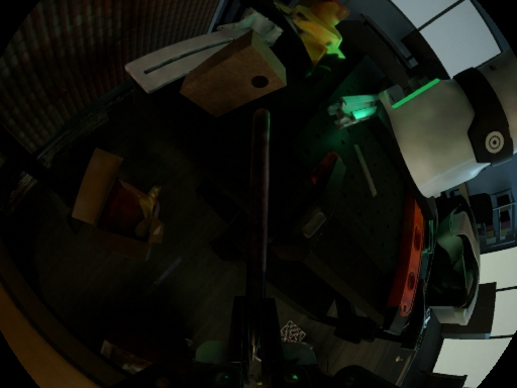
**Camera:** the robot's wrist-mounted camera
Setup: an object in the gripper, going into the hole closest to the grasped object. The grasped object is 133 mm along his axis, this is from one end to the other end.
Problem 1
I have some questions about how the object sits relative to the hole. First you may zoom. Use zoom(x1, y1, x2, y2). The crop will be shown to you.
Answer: zoom(220, 50, 330, 160)
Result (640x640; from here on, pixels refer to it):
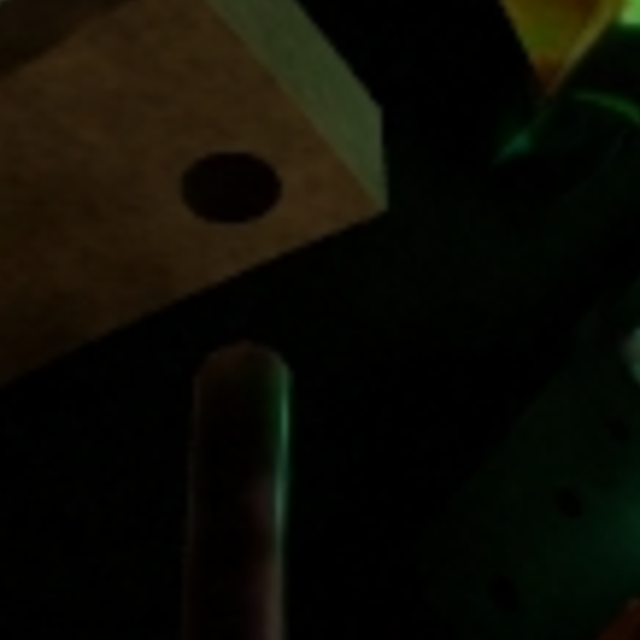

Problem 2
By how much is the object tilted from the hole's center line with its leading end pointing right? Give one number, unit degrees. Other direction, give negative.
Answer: -1

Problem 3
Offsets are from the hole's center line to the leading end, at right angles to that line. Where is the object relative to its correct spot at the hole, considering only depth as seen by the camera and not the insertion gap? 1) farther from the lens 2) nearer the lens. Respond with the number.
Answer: 1

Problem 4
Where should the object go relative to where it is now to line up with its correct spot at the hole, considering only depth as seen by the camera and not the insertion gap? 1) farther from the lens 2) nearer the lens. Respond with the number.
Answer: 2

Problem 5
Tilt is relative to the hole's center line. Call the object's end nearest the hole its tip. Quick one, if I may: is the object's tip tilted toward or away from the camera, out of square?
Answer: Toward

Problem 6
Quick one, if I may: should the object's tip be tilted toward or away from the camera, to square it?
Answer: Away

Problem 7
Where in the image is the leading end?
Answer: (244,363)

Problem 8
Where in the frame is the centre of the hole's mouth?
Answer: (230,188)

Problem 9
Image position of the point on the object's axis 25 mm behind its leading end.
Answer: (235,601)

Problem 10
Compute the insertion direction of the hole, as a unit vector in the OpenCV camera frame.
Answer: [0.04, -0.95, 0.30]

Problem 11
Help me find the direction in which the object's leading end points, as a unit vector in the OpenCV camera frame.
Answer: [0.04, -0.98, 0.19]

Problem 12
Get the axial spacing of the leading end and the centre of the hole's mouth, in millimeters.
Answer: 22.0 mm

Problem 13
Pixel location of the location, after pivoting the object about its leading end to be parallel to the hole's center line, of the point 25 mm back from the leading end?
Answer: (234,587)

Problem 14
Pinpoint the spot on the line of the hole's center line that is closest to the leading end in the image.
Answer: (220,340)

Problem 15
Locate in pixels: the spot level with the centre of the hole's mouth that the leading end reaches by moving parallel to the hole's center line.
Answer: (251,211)
